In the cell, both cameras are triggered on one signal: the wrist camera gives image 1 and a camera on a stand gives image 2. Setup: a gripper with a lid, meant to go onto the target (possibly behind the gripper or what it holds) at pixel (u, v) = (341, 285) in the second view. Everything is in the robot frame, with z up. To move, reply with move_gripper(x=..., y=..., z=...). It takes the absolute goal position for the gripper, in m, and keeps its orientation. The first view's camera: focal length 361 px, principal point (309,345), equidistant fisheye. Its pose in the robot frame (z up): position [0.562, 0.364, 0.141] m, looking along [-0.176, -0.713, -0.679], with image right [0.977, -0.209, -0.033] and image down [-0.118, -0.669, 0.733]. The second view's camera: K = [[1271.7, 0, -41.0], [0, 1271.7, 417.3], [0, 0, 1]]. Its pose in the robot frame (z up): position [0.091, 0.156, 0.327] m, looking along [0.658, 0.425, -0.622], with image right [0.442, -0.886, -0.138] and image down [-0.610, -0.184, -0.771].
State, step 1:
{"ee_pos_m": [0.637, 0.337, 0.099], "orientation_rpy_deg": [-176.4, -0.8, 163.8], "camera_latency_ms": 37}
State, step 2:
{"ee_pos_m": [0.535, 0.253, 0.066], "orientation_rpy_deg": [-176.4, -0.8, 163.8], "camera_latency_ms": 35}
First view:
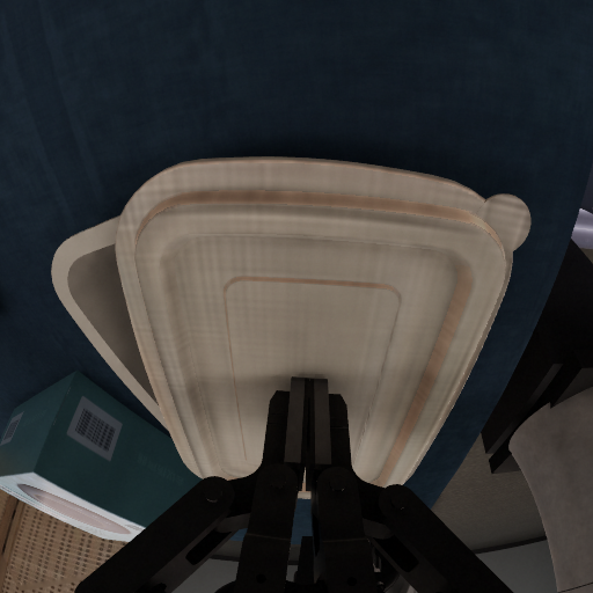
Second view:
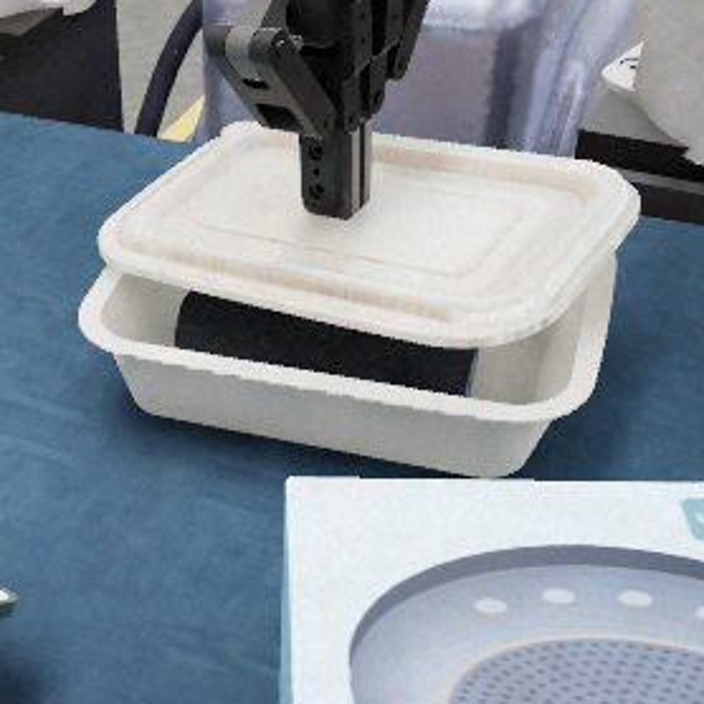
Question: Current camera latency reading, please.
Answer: 35 ms

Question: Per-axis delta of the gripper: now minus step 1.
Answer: [-0.102, -0.084, -0.033]
